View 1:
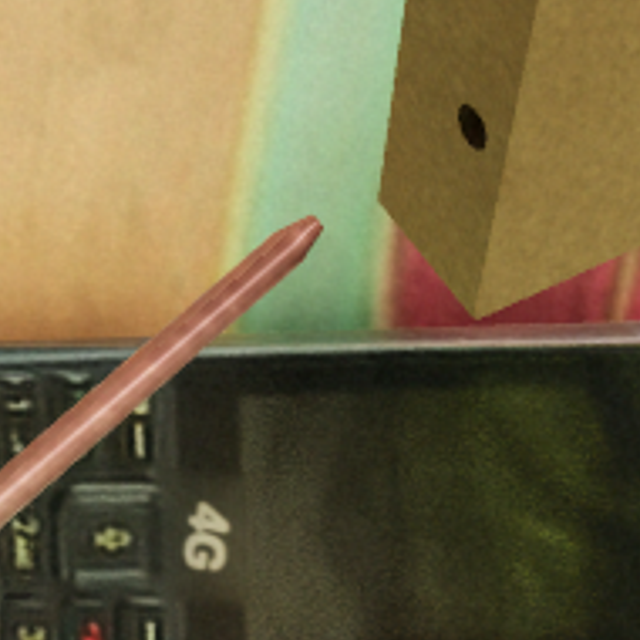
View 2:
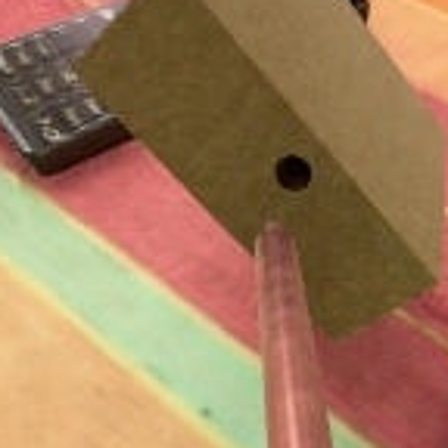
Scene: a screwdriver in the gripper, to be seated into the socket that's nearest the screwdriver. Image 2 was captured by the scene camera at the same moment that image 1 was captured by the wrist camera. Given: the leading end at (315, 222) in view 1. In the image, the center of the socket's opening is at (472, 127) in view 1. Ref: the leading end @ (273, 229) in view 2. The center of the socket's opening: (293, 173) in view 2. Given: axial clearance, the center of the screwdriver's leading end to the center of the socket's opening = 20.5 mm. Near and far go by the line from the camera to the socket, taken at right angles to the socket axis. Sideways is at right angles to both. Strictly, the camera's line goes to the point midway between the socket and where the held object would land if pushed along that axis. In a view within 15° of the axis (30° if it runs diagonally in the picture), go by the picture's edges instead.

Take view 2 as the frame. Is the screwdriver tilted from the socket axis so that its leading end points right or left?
left
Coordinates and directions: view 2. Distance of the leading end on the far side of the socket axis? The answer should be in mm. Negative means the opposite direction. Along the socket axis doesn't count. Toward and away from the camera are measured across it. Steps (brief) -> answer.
View 2: leading end at (273, 229), socket at (293, 173)
View 1: leading end at (315, 222), socket at (472, 127)
Let g be the gap along the axis, d the offset away from view 2's camera, and s the offset to the right in view 2
s ≈ 1.0 mm
In view 2 it looks 5.8 mm out along the axis: 0.44 g + 0.9 d - 0.01 s = 5.8
In view 1 it looks 17.0 mm out along the axis: 0.89 g + 0.39 d + 0.24 s = 17.0
Solving: g = 20.4 mm, d = -3.5 mm
Answer: -3.5
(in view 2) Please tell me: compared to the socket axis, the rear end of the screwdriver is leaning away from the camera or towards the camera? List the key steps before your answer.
Leading end at (273, 229)
20 mm back along its center line: (287, 341)
If it were straight, that would be at (210, 351)
The difference has a component of 35.4 px towards the camera
At about 10.13 px/mm, that's 35.4 / 10.13 = 3.5 mm
Its rear end leans asin(3.5 / 20) = 10° that way, so its leading end points away from the camera
Answer: towards
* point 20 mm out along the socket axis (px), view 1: (300, 199)
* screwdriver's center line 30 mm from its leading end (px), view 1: (88, 421)
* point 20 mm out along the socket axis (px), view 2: (253, 247)
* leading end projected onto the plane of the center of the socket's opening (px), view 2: (311, 155)
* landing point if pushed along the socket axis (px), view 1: (492, 147)
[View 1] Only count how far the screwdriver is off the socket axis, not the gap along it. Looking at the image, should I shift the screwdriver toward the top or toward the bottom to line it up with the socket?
Shift it toward the top of the image.
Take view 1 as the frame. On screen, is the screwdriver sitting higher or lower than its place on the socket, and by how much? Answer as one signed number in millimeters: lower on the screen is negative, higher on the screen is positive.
-2.6 mm
